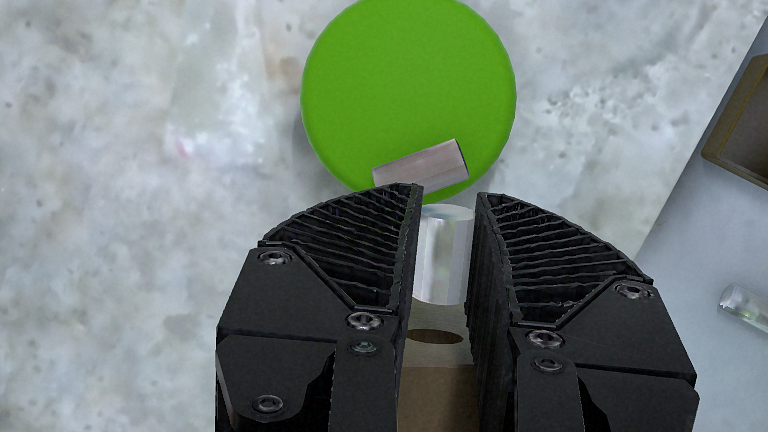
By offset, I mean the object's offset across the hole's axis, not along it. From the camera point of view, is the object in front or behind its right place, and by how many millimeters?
In front, 2 mm
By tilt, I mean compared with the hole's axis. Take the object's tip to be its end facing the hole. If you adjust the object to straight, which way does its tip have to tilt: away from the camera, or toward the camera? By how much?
Toward the camera, 9.6 degrees
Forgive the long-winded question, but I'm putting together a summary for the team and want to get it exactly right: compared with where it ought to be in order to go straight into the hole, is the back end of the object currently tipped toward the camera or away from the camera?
Toward
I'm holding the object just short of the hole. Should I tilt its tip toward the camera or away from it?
Toward the camera.
